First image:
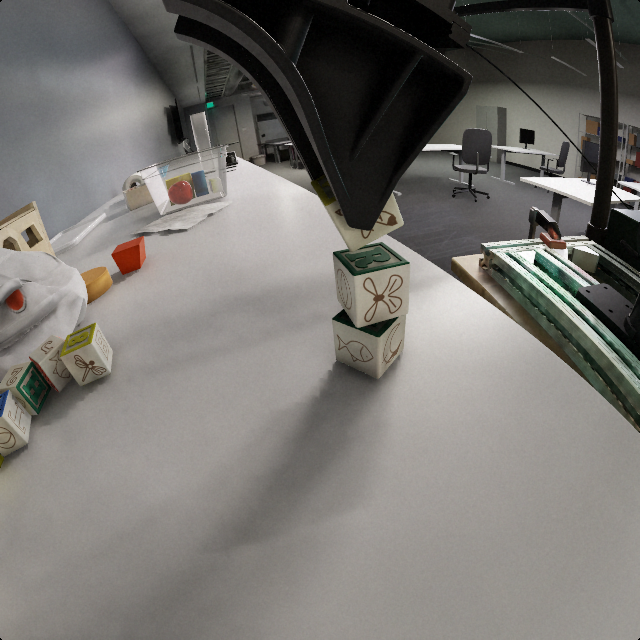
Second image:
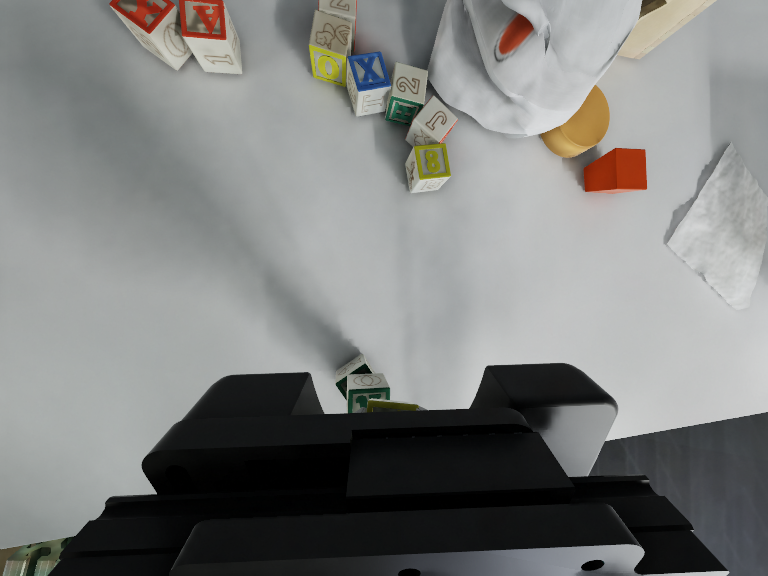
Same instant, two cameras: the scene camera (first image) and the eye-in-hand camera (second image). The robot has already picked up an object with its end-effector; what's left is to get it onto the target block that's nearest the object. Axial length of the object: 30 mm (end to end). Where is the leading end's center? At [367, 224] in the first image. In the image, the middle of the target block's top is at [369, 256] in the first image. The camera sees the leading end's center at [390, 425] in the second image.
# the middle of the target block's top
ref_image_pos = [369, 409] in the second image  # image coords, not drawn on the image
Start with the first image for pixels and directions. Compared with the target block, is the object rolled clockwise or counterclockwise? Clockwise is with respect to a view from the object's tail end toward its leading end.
Clockwise
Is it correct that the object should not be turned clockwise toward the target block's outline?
Yes
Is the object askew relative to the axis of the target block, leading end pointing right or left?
Right
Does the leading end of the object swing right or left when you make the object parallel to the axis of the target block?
Left
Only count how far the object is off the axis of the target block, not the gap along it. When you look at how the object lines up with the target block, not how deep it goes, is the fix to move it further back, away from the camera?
No
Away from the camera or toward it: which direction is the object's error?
Away from the camera.
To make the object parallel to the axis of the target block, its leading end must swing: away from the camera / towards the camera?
Towards
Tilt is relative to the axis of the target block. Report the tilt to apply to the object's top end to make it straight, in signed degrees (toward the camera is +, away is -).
-19°
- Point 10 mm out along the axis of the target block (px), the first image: [369, 237]
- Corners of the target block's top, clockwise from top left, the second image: [347, 389], [390, 387], [389, 429], [347, 432]
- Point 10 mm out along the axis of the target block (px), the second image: [371, 417]
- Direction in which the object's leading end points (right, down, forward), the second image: [0.00, 0.40, 0.92]
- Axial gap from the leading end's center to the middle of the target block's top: 12 mm
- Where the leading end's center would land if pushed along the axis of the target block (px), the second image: [386, 415]
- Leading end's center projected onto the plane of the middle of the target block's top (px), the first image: [368, 245]
